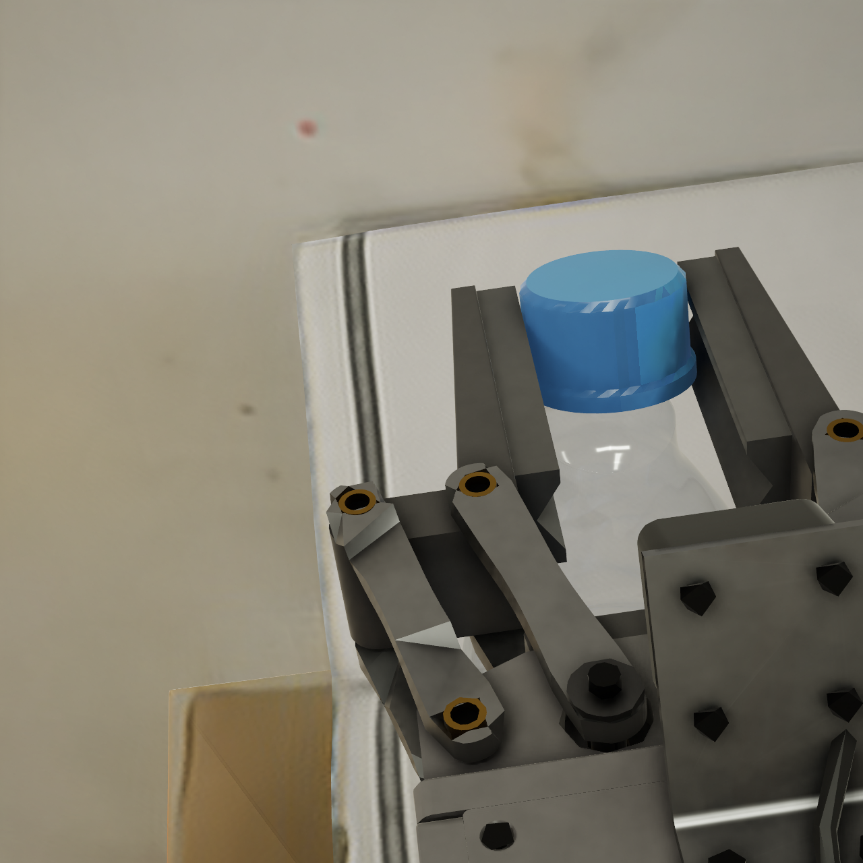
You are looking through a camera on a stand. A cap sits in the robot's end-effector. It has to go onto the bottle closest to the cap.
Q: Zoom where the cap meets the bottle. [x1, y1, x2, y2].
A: [410, 230, 760, 580]
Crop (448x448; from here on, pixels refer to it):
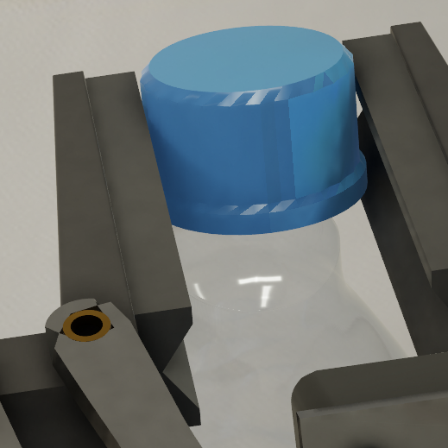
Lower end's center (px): (256, 189)
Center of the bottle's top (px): (252, 244)
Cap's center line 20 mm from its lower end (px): (245, 63)
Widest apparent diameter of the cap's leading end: 221 px
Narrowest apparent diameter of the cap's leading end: 86 px
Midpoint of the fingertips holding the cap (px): (242, 116)
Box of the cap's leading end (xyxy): [147, 147, 367, 235]
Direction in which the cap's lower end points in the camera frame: [0.12, 0.90, 0.41]
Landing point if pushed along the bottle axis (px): (258, 220)

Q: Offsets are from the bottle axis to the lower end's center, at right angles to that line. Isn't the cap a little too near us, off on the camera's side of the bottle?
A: No

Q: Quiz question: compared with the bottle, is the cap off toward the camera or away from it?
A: Away from it

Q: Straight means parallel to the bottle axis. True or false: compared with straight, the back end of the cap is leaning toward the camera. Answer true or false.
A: false

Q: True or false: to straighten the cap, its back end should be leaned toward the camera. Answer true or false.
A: true

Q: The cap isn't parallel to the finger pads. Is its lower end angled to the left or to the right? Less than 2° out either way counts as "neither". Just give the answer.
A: neither
